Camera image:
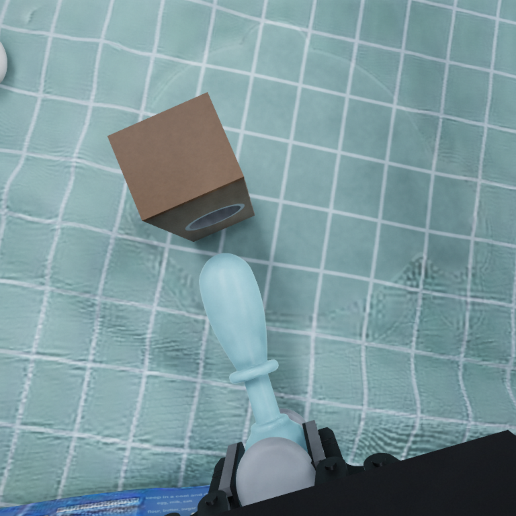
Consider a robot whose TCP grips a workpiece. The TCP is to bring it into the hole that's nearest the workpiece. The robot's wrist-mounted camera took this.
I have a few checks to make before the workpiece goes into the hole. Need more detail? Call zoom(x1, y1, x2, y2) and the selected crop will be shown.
zoom(50, 180, 350, 480)
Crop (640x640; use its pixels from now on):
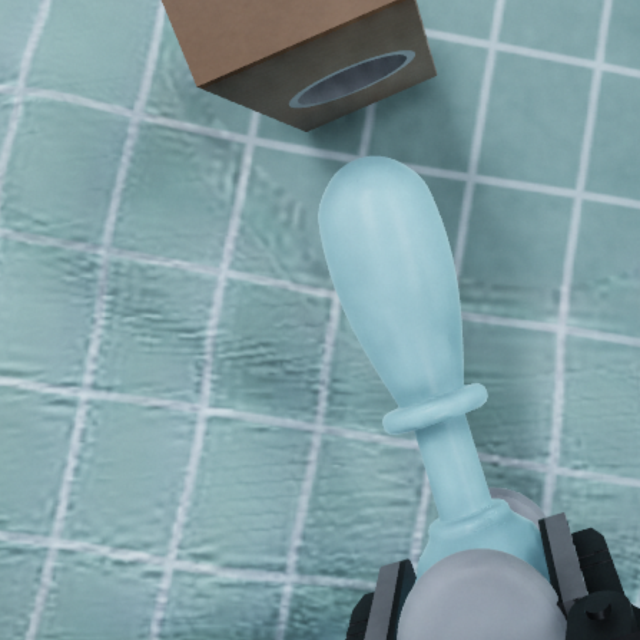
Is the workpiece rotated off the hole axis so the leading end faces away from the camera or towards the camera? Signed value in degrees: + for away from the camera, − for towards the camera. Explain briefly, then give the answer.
If it were straight, the workpiece would be seen about 84° from end-on
It's seen about 75° from end-on
Its tail end leans 84 - 75 = 9° towards the camera, so its leading end points away from the camera
Answer: +9
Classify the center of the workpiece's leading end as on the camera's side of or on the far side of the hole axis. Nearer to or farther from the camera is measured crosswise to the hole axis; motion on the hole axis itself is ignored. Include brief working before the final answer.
Leading end at (360, 159), hole at (352, 80)
Gap along the axis ≈ 22.5 mm
Pushed straight in, it lands at (327, 82)
Its miss has a component of 7.2 px towards the camera
Scale that way ≈ 0.75 px/mm
Offset = 7.2 / 0.75 = 9.6 mm
Answer: camera's side
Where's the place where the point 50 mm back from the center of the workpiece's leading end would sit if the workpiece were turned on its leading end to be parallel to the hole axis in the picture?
(433, 334)
